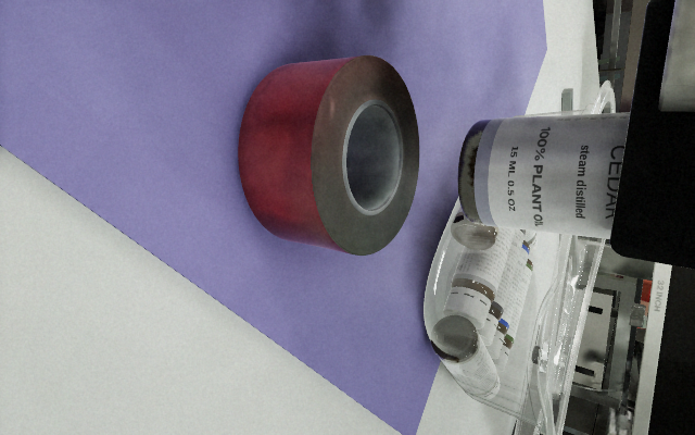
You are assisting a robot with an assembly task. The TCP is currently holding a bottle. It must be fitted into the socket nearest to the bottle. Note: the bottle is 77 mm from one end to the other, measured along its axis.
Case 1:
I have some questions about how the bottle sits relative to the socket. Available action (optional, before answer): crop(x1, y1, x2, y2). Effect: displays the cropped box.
crop(210, 5, 640, 435)
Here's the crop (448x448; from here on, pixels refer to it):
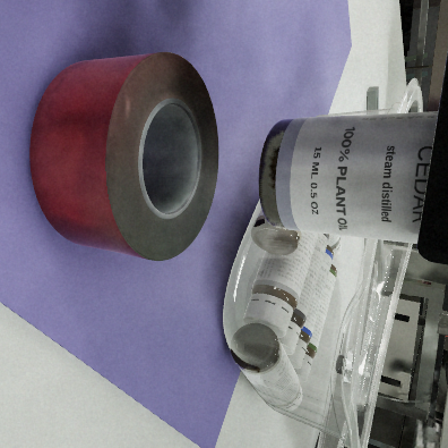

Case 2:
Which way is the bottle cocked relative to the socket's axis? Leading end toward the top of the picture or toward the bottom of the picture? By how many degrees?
1.1° down

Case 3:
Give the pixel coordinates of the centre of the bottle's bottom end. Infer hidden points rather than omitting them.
x=277, y=174

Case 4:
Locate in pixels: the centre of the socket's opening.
x=173, y=159

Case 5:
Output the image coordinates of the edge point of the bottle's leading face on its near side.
x=256, y=173

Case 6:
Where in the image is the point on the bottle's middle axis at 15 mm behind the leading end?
x=351, y=176

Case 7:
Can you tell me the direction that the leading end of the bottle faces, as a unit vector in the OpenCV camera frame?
[-0.80, -0.10, 0.60]

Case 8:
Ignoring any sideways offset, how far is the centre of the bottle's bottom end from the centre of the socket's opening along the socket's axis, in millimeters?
26.6 mm

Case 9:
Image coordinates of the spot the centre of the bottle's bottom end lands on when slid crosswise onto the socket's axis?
x=277, y=163

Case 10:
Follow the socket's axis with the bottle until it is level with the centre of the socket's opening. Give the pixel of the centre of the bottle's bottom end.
x=173, y=168

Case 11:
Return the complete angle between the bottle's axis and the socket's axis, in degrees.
1.7
